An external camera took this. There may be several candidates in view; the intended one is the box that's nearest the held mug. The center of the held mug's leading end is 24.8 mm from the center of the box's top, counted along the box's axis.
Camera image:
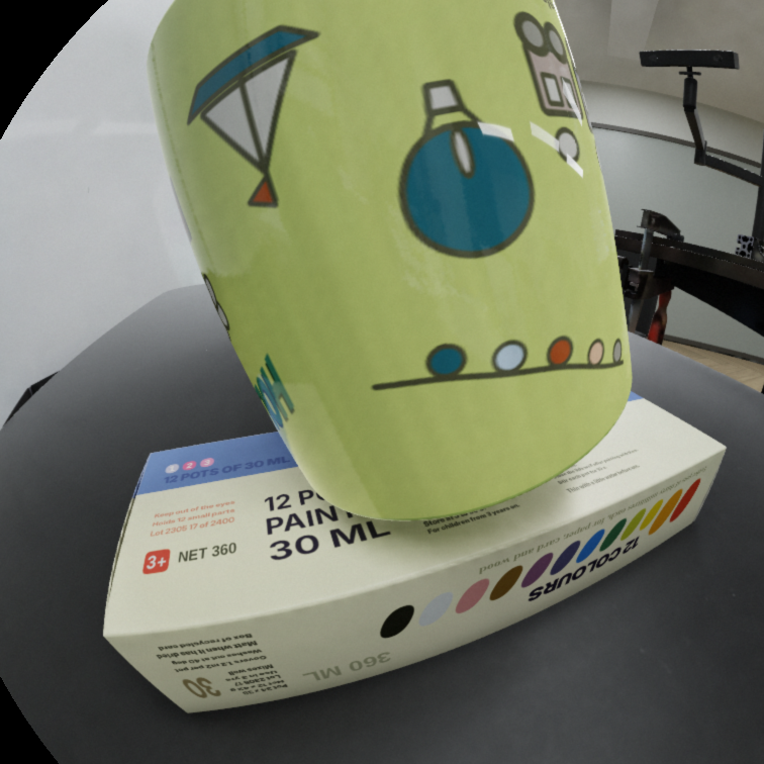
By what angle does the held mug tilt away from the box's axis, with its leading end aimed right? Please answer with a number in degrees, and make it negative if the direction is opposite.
20
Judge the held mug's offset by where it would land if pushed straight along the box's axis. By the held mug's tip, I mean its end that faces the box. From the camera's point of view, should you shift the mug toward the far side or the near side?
The far side
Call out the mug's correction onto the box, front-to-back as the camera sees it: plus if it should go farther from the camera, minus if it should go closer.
+6.9 mm
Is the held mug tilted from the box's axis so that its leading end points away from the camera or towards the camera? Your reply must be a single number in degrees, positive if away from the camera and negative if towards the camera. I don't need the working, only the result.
6
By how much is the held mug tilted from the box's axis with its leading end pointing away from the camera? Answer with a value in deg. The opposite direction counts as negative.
6
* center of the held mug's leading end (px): [458, 391]
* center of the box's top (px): [461, 458]
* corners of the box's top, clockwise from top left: [146, 451], [610, 378], [728, 446], [96, 636]
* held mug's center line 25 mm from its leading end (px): [427, 299]
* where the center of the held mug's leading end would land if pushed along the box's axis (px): [453, 471]
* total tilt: 21°
